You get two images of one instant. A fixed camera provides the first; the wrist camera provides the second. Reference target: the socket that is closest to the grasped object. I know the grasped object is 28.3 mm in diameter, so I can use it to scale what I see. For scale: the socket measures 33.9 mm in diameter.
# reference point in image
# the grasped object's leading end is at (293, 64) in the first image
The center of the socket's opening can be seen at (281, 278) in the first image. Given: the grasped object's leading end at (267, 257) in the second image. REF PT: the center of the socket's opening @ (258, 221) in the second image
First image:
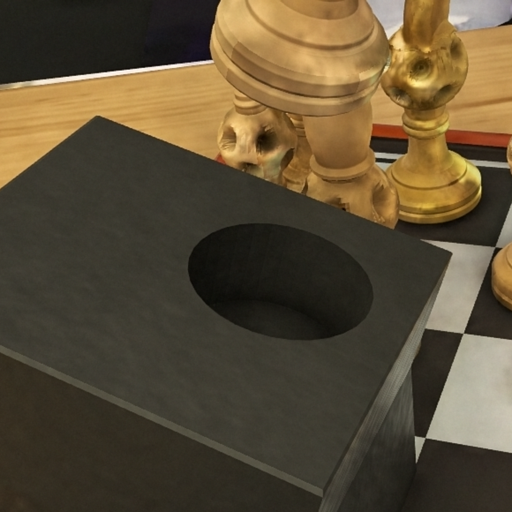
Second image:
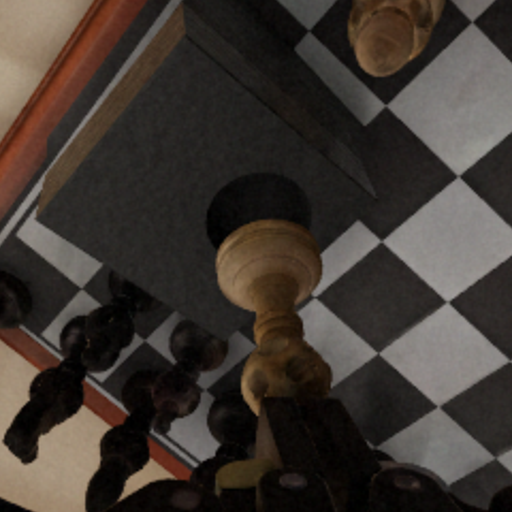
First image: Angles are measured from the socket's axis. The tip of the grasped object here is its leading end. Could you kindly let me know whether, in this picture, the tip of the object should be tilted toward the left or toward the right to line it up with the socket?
The tip should be tilted toward the right.

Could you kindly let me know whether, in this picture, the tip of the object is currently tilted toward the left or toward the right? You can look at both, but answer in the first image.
The tip is tilted toward the left.

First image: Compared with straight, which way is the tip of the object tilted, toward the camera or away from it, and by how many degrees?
Away from the camera, 8.4°

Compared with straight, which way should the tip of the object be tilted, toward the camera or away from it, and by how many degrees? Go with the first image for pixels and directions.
Toward the camera, 8.4°

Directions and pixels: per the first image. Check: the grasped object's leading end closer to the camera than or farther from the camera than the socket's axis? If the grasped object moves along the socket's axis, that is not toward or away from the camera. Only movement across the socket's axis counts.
farther

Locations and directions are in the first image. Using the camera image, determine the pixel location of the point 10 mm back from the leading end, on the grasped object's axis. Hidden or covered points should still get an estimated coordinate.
(309, 10)

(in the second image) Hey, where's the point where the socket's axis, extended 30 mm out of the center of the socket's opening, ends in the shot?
(270, 274)

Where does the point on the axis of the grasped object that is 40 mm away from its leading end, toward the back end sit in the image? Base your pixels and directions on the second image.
(284, 370)

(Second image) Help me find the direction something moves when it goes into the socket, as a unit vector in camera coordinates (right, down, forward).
[-0.06, -0.64, 0.77]

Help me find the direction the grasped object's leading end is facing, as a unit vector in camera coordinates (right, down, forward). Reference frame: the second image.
[-0.04, -0.75, 0.66]

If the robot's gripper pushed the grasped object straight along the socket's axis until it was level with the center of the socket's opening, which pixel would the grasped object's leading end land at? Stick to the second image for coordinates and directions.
(253, 193)

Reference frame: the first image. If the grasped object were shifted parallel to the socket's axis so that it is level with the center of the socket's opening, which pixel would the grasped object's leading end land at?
(254, 245)
